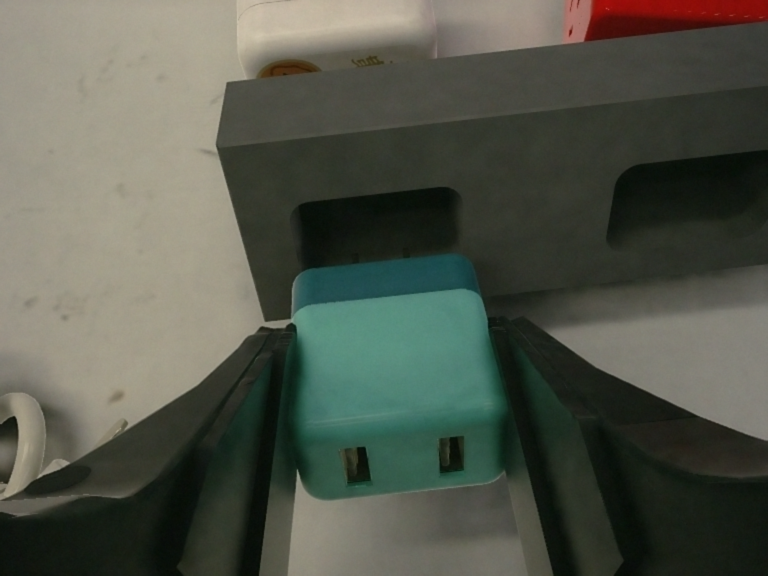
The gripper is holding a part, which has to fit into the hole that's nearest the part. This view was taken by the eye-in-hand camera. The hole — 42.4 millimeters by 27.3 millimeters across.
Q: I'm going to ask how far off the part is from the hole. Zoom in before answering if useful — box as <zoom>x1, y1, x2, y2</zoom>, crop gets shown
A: <zoom>220, 100, 600, 480</zoom>
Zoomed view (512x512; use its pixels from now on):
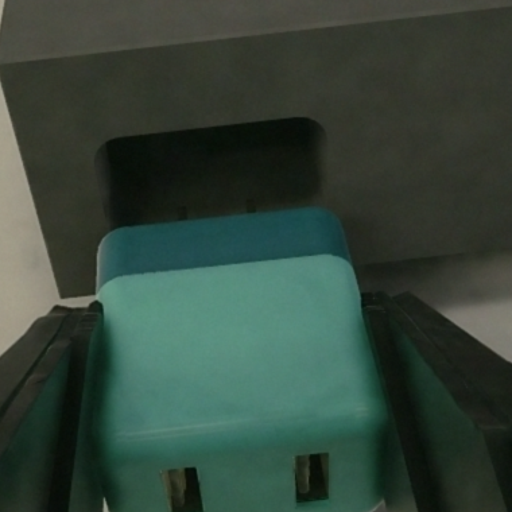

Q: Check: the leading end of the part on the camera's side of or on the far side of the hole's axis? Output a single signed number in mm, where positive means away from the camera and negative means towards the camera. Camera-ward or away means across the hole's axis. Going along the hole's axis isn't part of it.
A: 4.2

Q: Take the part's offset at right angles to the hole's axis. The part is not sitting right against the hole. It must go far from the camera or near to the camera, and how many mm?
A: Near to the camera, by 4.2 mm.

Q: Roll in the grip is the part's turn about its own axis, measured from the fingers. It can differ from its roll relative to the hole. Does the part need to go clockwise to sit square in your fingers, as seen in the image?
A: Yes

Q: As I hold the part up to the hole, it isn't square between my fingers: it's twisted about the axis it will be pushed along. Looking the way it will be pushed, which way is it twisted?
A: Counterclockwise

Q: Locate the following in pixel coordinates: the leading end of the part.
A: (216, 210)

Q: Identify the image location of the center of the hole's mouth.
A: (214, 187)

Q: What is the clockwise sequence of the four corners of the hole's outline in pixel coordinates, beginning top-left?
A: (88, 140), (327, 113), (327, 229), (112, 253)

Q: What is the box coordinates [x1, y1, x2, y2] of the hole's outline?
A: [88, 113, 327, 253]

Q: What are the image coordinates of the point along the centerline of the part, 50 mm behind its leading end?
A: (239, 421)

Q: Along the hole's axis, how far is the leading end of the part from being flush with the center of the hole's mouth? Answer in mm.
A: 1.6 mm

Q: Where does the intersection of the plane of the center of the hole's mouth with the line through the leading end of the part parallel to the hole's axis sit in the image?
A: (215, 204)
